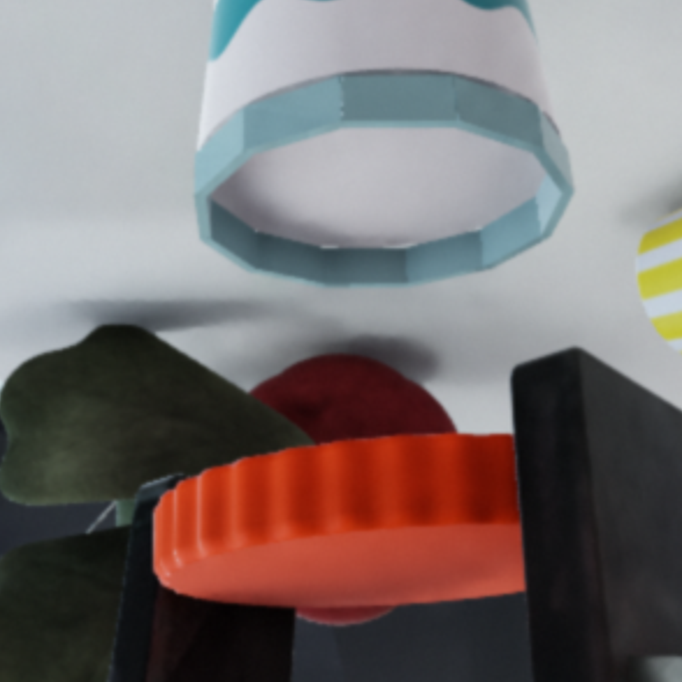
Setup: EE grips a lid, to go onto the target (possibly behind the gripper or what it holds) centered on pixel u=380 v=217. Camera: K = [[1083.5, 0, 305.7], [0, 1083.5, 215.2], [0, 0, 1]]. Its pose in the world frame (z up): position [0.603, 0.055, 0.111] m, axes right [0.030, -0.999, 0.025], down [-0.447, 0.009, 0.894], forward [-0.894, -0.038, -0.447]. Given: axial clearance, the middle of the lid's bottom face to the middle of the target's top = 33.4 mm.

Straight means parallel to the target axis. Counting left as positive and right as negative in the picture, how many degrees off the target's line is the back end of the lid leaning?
-2°

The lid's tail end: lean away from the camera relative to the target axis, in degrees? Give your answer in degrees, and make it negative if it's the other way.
0

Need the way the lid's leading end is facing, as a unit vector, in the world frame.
[-0.01, 0.03, -1.00]

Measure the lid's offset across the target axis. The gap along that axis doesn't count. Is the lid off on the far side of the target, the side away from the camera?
Yes

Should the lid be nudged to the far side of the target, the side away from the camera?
No
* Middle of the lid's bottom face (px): (396, 497)
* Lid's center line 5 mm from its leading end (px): (400, 545)
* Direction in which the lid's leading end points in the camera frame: [-0.05, -0.89, 0.46]
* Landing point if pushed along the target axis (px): (379, 221)
